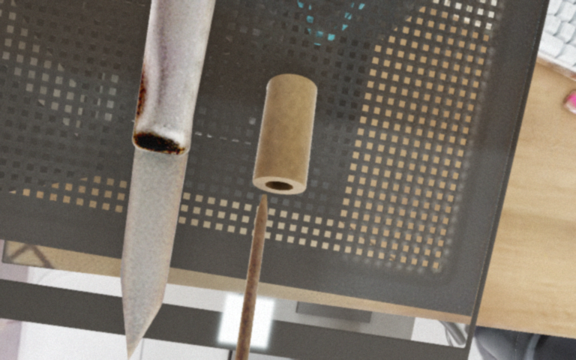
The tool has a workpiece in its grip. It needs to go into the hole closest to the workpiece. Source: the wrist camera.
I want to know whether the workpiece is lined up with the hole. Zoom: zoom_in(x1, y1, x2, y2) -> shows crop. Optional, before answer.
zoom_in(220, 150, 320, 250)
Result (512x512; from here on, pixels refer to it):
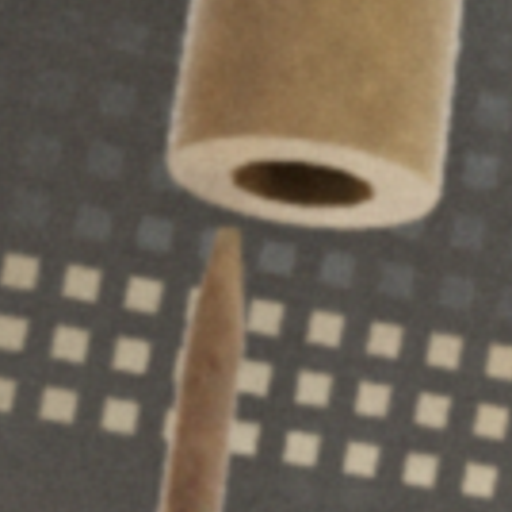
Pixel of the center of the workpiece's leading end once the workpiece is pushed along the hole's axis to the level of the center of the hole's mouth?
(233, 203)
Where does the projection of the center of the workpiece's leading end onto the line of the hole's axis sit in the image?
(298, 213)
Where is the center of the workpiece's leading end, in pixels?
(229, 231)
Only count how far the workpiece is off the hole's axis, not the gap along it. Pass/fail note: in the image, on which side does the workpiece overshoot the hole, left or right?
Left
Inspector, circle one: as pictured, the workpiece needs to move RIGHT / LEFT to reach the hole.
Right
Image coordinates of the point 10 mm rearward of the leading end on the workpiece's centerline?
(210, 362)
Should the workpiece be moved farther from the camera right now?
No
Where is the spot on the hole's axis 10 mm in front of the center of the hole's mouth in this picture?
(283, 325)
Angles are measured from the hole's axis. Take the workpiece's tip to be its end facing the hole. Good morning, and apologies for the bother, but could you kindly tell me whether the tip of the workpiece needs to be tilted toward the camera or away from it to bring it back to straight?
Toward
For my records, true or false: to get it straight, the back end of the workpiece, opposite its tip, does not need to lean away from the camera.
False
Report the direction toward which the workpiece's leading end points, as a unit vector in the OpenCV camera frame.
[0.11, -0.89, 0.44]
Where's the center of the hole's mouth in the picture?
(302, 184)
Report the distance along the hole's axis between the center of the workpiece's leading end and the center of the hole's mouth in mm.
2 mm
